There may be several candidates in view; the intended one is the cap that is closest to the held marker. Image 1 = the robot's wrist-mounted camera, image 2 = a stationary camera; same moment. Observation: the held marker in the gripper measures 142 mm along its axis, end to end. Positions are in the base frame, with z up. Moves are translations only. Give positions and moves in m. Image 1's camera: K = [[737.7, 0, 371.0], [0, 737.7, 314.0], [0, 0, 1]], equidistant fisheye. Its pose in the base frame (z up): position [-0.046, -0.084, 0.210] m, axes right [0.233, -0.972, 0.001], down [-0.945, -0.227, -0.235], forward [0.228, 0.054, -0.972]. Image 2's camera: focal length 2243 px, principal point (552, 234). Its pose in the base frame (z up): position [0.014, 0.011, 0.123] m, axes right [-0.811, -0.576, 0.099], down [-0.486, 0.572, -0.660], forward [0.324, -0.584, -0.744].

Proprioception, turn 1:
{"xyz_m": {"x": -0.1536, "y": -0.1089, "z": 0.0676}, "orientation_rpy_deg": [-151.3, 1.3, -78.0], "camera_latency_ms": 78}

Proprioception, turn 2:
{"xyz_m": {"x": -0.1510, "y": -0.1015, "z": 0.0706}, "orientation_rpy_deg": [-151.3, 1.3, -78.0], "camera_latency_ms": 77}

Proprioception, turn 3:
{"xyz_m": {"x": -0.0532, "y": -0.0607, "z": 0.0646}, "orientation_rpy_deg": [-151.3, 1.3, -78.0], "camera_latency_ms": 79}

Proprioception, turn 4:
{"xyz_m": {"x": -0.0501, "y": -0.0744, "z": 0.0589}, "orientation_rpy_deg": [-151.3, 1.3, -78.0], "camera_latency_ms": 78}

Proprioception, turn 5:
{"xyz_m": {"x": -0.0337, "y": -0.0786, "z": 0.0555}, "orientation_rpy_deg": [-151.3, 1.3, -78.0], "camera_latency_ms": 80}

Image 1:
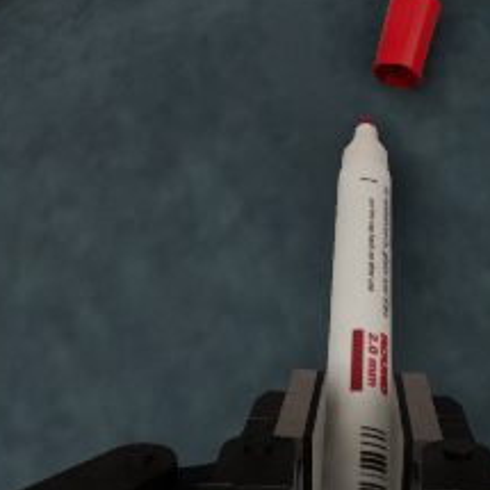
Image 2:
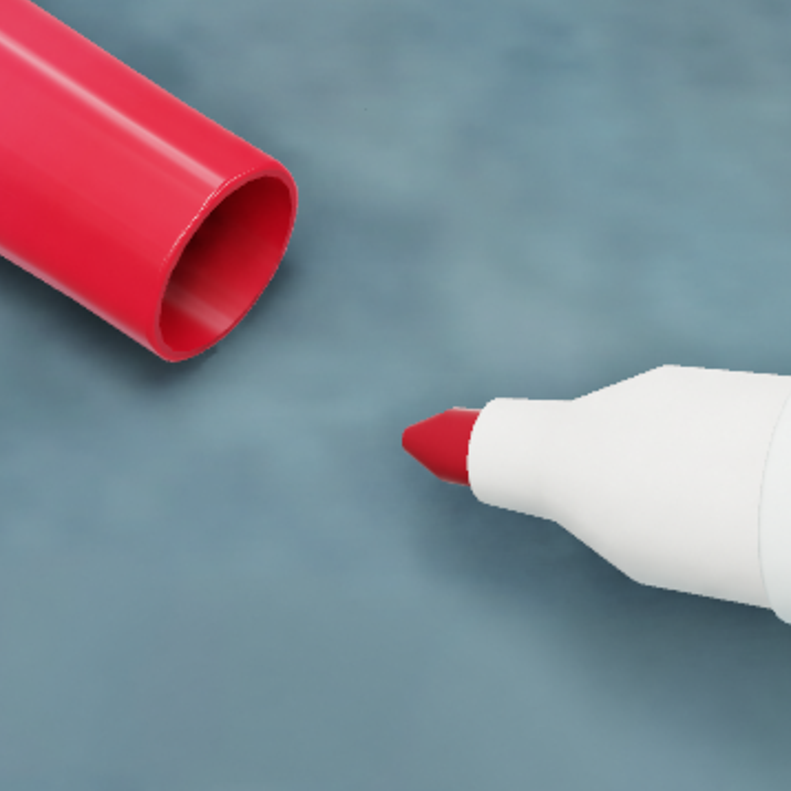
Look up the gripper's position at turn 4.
{"x": -0.0501, "y": -0.0744, "z": 0.0589}

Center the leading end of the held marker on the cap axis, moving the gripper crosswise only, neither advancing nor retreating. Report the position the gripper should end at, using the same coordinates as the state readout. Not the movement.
{"x": -0.0337, "y": -0.0837, "z": 0.0533}

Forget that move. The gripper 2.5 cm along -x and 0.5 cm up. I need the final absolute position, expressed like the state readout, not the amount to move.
{"x": -0.0587, "y": -0.0786, "z": 0.0605}
